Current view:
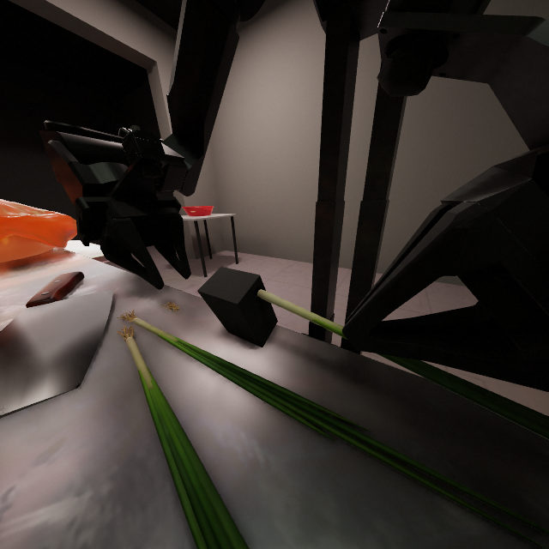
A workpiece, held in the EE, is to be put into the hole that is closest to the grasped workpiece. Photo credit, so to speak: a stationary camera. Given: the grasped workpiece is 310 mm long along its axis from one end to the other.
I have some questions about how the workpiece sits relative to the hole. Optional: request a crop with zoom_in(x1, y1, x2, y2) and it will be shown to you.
zoom_in(210, 250, 310, 350)
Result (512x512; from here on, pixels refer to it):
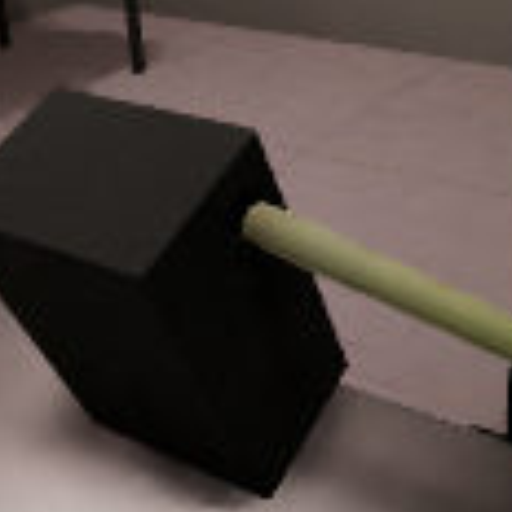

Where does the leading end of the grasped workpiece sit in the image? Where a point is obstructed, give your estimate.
(246, 216)

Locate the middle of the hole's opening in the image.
(245, 216)

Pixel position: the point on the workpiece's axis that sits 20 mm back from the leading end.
(361, 269)

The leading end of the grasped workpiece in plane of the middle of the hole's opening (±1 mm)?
Yes

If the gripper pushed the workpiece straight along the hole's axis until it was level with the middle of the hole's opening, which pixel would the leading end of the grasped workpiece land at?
(245, 216)

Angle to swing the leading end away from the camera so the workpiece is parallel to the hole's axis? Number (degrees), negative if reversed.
6.0

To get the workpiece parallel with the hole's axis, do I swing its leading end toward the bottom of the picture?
Yes

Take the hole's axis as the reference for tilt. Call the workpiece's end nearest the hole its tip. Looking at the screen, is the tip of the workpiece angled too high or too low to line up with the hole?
Too high

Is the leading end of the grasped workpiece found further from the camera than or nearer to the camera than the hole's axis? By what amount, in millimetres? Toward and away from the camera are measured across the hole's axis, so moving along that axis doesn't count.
0 mm
